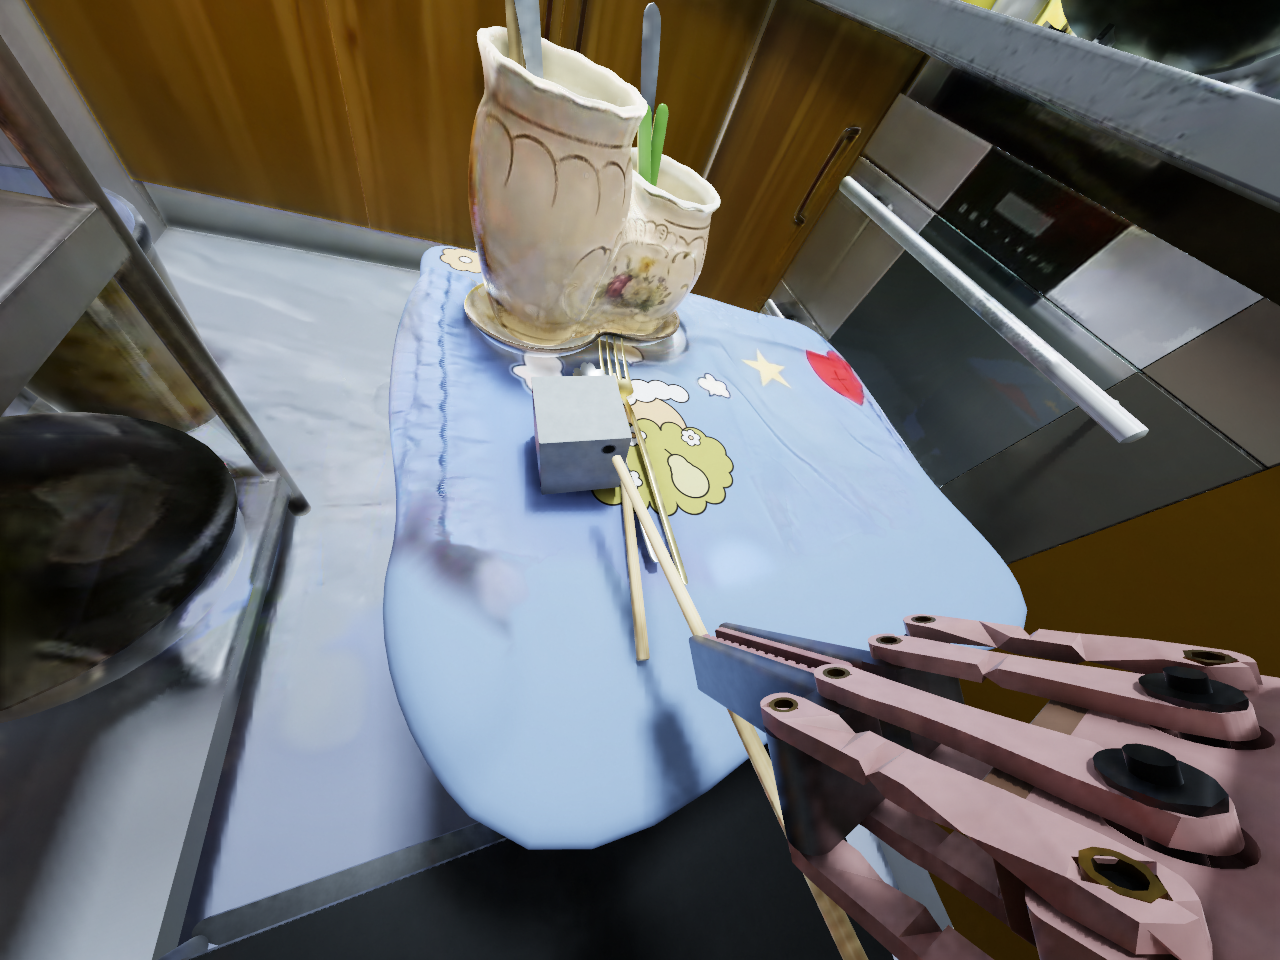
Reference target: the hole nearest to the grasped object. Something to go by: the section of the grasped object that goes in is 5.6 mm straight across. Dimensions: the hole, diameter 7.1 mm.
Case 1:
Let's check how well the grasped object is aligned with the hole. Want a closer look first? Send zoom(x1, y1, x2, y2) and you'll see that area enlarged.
zoom(570, 400, 670, 500)
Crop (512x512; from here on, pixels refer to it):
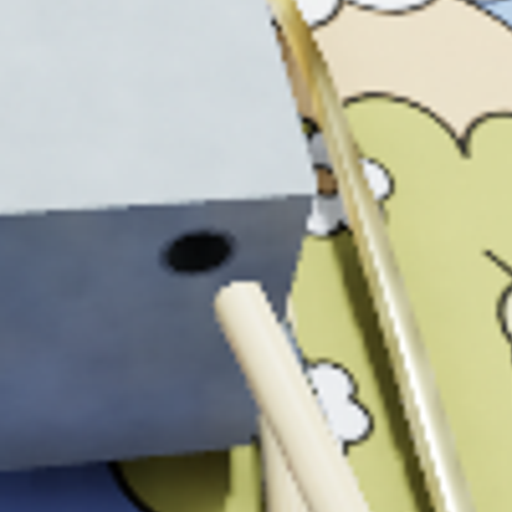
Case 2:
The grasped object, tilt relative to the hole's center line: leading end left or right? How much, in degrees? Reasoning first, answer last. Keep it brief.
Leading end at (234, 294)
20 mm back along its center line: (307, 445)
If it were straight, that would be at (274, 455)
The difference has a component of 34.3 px right
At about 10.06 px/mm, that's 34.3 / 10.06 = 3.4 mm
Its rear end leans asin(3.4 / 20) = 10° that way, so its leading end points left
Final answer: left, 10 deg
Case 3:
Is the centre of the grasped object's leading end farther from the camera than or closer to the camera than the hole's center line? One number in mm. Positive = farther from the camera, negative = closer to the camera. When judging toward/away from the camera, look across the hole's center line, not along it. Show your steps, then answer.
Leading end at (234, 294), hole at (197, 253)
Gap along the axis ≈ 10.2 mm
Pushed straight in, it lands at (216, 217)
Its miss has a component of 30.3 px closer to the camera
Scale that way ≈ 5.54 px/mm
Offset = 30.3 / 5.54 = 5.5 mm
Final answer: -5.5
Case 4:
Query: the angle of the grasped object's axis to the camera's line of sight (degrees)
57 deg
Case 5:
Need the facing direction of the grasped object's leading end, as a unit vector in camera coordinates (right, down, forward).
[-0.39, -0.78, 0.48]
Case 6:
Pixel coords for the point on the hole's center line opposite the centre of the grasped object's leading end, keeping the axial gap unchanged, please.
(215, 328)
